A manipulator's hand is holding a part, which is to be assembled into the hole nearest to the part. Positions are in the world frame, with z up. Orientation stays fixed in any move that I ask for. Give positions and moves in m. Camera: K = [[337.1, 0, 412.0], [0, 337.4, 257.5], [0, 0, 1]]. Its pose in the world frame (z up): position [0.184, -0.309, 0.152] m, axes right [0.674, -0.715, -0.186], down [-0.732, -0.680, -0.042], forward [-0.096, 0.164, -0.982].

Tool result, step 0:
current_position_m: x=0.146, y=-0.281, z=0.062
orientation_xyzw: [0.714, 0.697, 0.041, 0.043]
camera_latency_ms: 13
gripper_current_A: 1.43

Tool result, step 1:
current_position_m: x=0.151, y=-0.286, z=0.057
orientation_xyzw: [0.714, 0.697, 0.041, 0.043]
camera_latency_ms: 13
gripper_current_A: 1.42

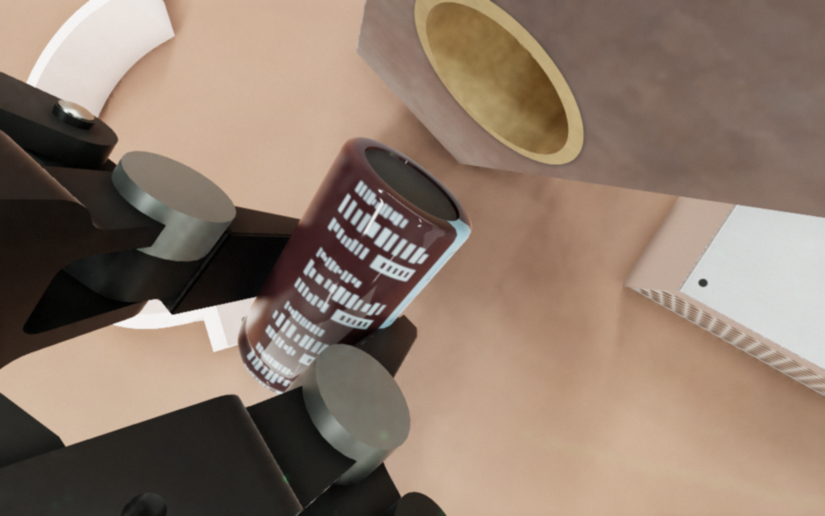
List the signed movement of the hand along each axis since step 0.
x=0.005, y=-0.005, z=-0.005
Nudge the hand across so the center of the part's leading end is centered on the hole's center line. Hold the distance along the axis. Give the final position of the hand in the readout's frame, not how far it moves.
x=0.151, y=-0.284, z=0.055
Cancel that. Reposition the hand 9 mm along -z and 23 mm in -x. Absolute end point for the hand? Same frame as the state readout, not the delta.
x=0.128, y=-0.286, z=0.048
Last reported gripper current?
1.42 A
